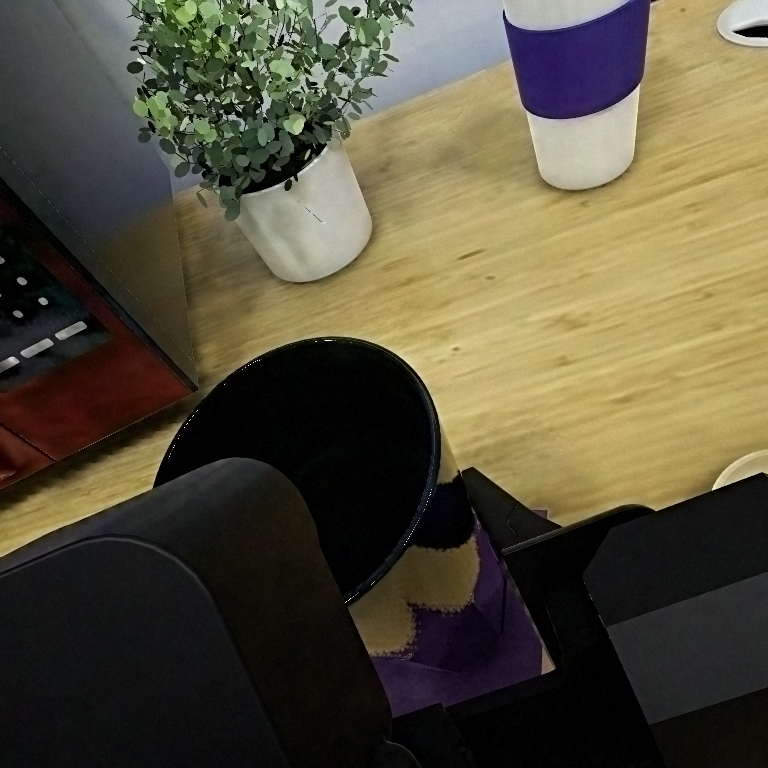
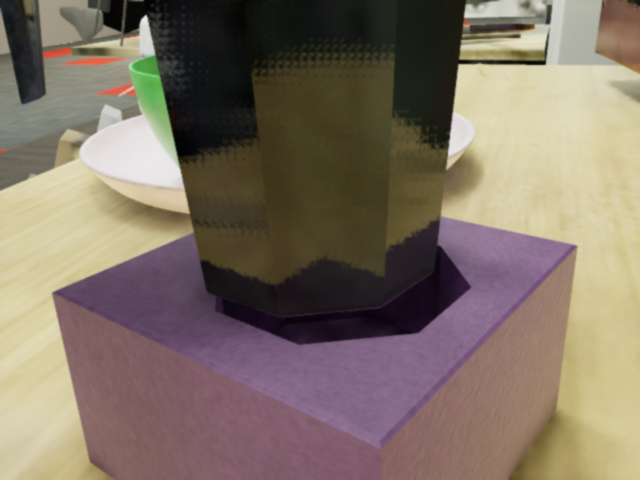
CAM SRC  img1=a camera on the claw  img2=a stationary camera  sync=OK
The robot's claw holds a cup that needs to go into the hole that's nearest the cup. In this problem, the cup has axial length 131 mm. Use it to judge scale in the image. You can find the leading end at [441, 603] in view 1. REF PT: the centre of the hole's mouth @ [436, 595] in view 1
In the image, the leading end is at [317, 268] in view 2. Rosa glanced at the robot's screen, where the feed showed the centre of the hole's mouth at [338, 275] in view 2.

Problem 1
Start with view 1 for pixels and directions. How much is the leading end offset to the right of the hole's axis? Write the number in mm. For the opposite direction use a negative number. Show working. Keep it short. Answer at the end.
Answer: Leading end at [441, 603], hole at [436, 595]
Gap along the axis ≈ 2.1 mm
Pushed straight in, it lands at [442, 604]
Its miss has a component of 5.8 px to the right
Scale that way ≈ 2.39 px/mm
Offset = 5.8 / 2.39 = 2.4 mm
=> +2.4

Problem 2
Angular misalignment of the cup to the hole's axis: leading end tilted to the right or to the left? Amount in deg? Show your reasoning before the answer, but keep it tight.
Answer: Leading end at [441, 603]
50 mm back along its center line: [399, 566]
If it were straight, that would be at [406, 560]
The difference has a component of 6.7 px to the left
At about 2.83 px/mm, that's 6.7 / 2.83 = 2.4 mm
Its top leans asin(2.4 / 50) = 3° that way, so its leading end points to the right
=> Right, 3 deg

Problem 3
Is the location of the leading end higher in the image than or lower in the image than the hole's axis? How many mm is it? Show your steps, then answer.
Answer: Leading end at [441, 603], hole at [436, 595]
Gap along the axis ≈ 2.1 mm
Pushed straight in, it lands at [442, 604]
Its miss has a component of 10.2 px toward the bottom of the picture
Scale that way ≈ 2.48 px/mm
Offset = 10.2 / 2.48 = 4.1 mm
=> Lower, 4.1 mm

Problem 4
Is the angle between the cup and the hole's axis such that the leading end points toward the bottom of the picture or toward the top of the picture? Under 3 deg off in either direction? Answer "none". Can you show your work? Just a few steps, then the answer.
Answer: Leading end at [441, 603]
50 mm back along its center line: [399, 566]
If it were straight, that would be at [406, 560]
The difference has a component of 5.3 px toward the bottom of the picture
At about 2.87 px/mm, that's 5.3 / 2.87 = 1.8 mm
Its top leans asin(1.8 / 50) = 2° that way, so its leading end points toward the top of the picture
=> none
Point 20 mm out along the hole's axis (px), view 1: [423, 579]
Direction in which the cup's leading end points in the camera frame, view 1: [0.36, 0.53, 0.77]
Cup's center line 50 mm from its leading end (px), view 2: [305, 44]
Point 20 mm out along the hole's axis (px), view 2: [335, 194]
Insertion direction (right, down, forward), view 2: [0.04, 0.92, 0.39]
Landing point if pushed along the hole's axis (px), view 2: [317, 276]

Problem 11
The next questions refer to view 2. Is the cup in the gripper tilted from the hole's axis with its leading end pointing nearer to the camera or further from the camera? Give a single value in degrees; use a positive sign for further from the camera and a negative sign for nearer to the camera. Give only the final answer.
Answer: -3

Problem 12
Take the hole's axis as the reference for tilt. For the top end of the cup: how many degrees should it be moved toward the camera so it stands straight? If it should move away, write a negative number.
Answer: +3°
